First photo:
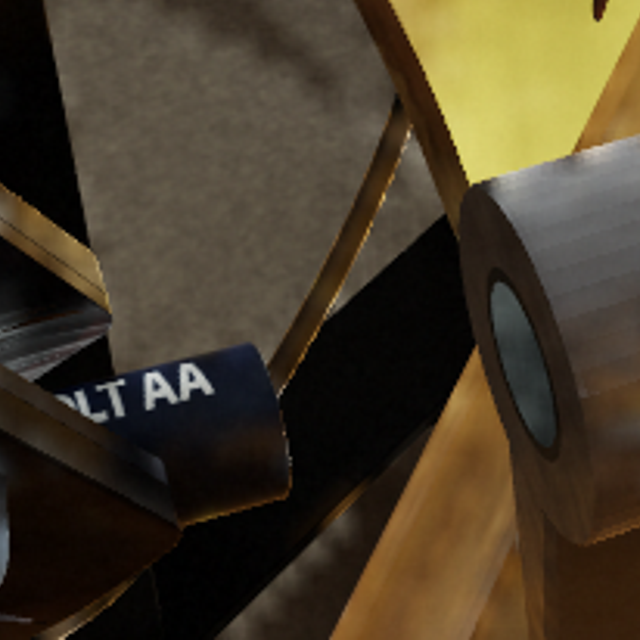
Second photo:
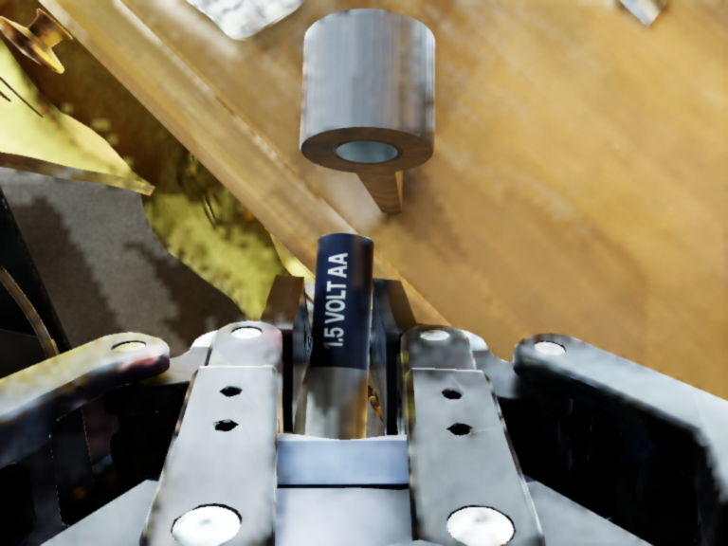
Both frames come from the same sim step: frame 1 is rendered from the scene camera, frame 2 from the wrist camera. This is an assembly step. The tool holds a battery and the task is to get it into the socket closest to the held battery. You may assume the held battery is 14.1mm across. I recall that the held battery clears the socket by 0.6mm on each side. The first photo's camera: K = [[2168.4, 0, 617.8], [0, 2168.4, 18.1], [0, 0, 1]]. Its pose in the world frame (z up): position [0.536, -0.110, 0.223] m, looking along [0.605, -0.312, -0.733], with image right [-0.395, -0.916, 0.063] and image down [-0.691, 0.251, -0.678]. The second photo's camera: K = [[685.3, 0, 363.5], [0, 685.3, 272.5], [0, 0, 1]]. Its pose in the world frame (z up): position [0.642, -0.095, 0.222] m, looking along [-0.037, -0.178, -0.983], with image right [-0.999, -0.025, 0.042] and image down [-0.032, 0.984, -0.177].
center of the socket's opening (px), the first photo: (522, 364)
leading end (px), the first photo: (272, 417)
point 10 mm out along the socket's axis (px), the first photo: (417, 398)
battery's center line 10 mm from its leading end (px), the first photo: (160, 447)
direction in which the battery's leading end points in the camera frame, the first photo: [0.92, -0.20, 0.34]
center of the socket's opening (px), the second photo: (366, 152)
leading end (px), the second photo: (346, 240)
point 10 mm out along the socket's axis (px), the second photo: (365, 190)
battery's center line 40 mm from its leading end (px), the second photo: (337, 403)
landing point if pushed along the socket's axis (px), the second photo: (348, 155)
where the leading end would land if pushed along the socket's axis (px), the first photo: (503, 343)

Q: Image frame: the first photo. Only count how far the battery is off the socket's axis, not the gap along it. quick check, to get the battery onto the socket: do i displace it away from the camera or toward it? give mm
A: toward the camera, 4.9 mm

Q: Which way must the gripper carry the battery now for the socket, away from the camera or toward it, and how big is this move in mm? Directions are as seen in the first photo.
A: Toward the camera, 4.9 mm.

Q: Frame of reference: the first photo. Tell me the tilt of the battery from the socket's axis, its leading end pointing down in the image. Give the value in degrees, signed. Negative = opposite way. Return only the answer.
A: 3

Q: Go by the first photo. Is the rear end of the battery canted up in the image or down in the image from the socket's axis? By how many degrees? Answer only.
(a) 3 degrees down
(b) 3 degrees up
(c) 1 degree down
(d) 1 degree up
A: b

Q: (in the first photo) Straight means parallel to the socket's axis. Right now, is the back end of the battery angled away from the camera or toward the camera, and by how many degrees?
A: Toward the camera, 2 degrees

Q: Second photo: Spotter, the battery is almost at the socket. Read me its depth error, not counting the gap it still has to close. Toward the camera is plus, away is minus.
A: -2.8 mm

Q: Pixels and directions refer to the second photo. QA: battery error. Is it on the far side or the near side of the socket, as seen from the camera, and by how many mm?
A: Far side, 2.8 mm
